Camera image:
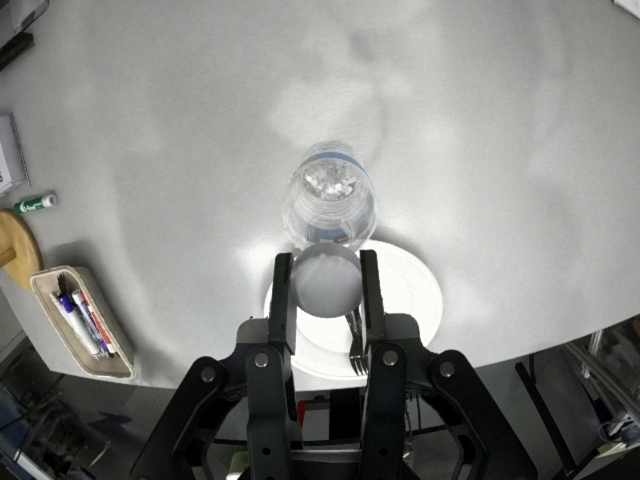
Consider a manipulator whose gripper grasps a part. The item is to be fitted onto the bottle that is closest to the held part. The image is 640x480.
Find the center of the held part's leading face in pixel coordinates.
(327, 273)
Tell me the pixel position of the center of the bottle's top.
(328, 244)
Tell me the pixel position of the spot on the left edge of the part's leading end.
(292, 272)
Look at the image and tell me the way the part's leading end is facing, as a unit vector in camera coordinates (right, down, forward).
[0.05, -0.42, 0.91]
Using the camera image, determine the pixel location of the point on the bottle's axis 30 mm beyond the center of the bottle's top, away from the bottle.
(327, 275)
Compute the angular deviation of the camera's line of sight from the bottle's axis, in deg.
25
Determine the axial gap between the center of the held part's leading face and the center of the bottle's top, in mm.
25.5
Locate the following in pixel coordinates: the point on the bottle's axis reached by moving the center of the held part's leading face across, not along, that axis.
(327, 270)
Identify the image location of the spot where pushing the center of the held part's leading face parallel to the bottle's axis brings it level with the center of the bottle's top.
(328, 247)
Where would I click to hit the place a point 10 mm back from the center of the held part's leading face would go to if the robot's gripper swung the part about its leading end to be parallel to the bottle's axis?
(327, 286)
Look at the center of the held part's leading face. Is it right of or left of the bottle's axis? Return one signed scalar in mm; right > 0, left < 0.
0.0
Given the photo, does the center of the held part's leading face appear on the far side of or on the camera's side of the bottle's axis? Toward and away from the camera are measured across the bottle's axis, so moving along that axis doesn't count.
far side
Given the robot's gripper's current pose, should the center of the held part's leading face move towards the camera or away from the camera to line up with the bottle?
towards
